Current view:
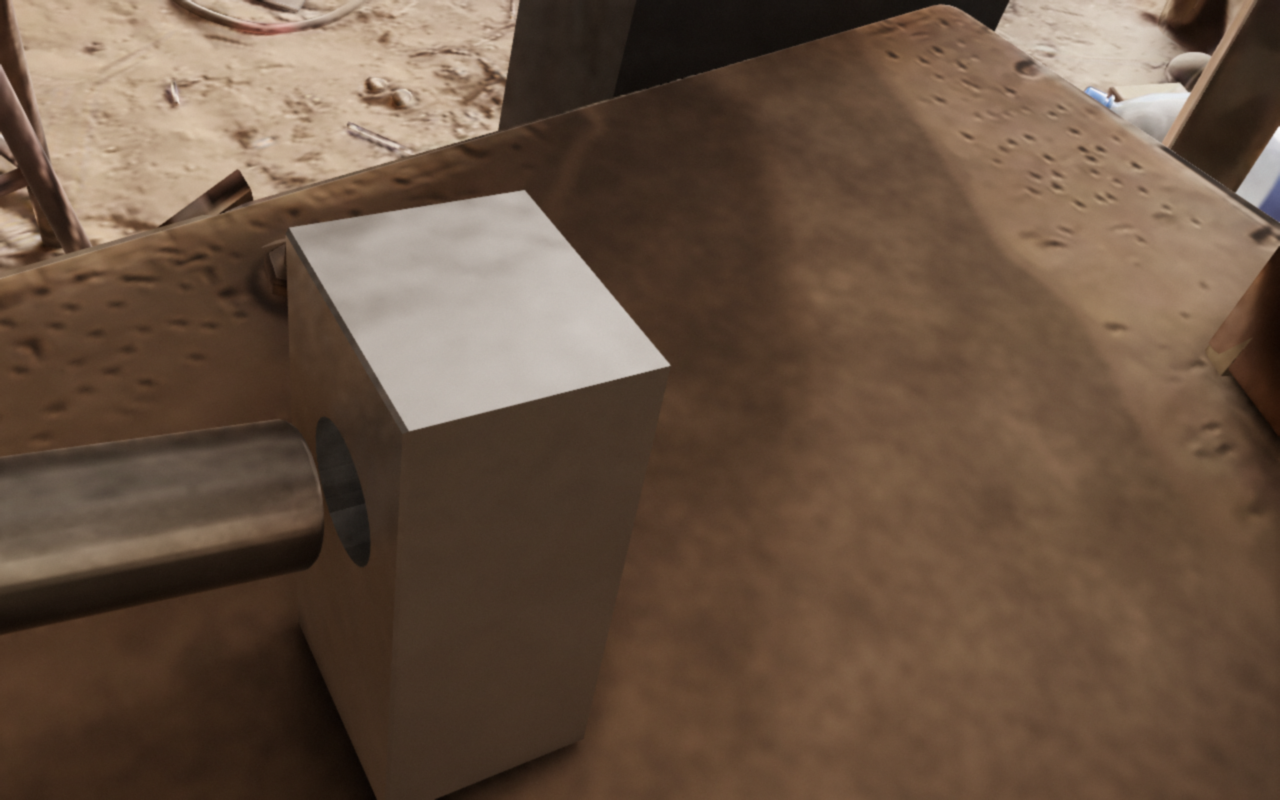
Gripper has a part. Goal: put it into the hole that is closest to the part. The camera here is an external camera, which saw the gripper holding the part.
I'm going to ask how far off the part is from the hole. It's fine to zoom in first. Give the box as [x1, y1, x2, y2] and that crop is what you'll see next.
[0, 240, 510, 750]
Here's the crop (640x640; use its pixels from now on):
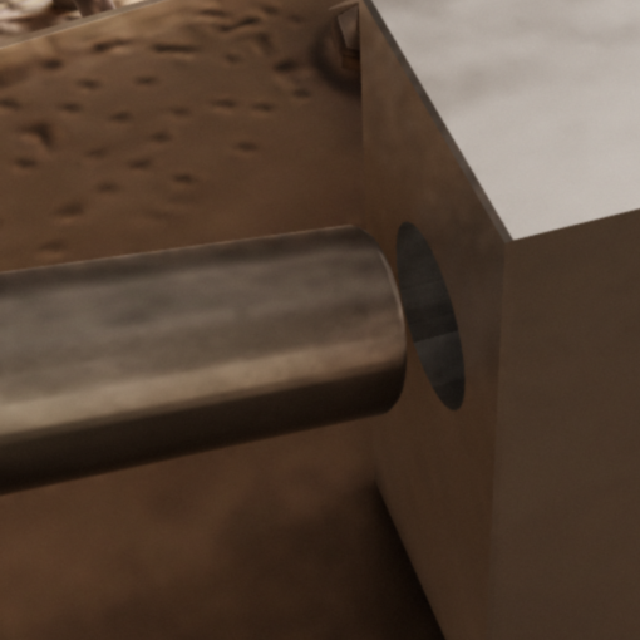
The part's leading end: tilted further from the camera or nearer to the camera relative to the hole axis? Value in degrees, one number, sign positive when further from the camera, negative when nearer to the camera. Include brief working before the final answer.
If it were straight, the part would be seen about 78° from end-on
It's seen about 71° from end-on
Its back end leans 78 - 71 = 7° nearer to the camera, so its leading end points further from the camera
Answer: 7
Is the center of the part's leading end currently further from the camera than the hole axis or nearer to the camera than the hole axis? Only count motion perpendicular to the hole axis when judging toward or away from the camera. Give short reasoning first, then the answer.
Leading end at (370,318), hole at (429,316)
Gap along the axis ≈ 6.6 mm
Pushed straight in, it lands at (430,302)
Its miss has a component of 5.1 px nearer to the camera
Scale that way ≈ 2.28 px/mm
Offset = 5.1 / 2.28 = 2.2 mm
Answer: nearer
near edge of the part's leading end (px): (404,310)
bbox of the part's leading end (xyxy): [335, 223, 408, 413]
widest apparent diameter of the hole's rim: 195 px
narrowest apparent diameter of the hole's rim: 48 px
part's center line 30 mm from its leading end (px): (58,373)
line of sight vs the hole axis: 76°
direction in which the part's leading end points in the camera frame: [0.80, -0.12, 0.59]
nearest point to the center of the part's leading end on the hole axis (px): (369,332)
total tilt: 9°
